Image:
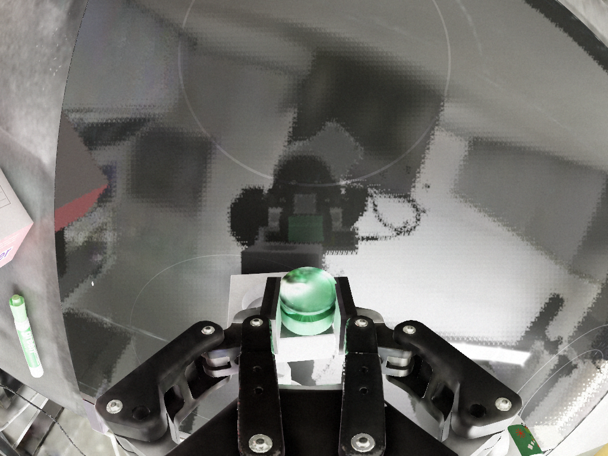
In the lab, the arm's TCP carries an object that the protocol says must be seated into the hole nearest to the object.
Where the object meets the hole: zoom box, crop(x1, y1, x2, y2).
crop(210, 230, 410, 430)
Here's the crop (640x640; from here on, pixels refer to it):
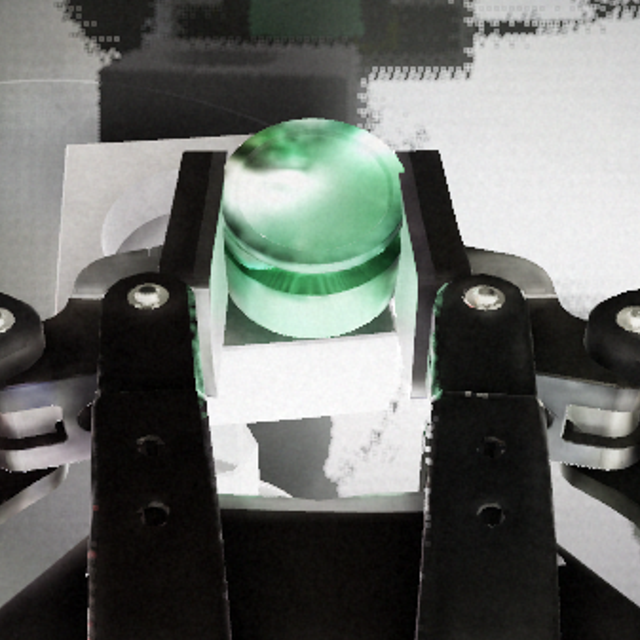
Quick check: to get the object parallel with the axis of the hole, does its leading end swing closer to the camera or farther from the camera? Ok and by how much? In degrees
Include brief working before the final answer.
Leading end at (311, 261)
10 mm back along its center line: (311, 225)
If it were straight, that would be at (313, 223)
The difference has a component of 2.5 px closer to the camera
At about 4.7 px/mm, that's 2.5 / 4.7 = 0.5 mm
Its back end leans asin(0.5 / 10) = 3° that way, so its leading end points farther from the camera
So: closer, 3 degrees
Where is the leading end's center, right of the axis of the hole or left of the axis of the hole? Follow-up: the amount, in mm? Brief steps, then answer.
Leading end at (311, 261), hole at (189, 231)
Gap along the axis ≈ 4.5 mm
Pushed straight in, it lands at (311, 278)
Its miss has a component of 119.9 px right
Scale that way ≈ 5.74 px/mm
Offset = 119.9 / 5.74 = 20.9 mm
So: right, 20.9 mm
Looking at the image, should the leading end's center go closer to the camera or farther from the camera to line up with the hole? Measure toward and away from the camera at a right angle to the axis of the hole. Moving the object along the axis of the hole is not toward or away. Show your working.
Leading end at (311, 261), hole at (189, 231)
Gap along the axis ≈ 4.5 mm
Pushed straight in, it lands at (311, 278)
Its miss has a component of 50.6 px closer to the camera
Scale that way ≈ 4.41 px/mm
Offset = 50.6 / 4.41 = 11.5 mm
So: farther
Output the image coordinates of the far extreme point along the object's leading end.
(305, 192)
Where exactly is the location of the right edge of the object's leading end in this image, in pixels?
(402, 256)
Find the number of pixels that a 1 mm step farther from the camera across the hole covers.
4.2
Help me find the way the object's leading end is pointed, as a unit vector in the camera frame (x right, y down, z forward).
[0.01, 0.77, 0.63]
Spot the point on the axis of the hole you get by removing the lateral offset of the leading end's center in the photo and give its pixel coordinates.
(187, 215)
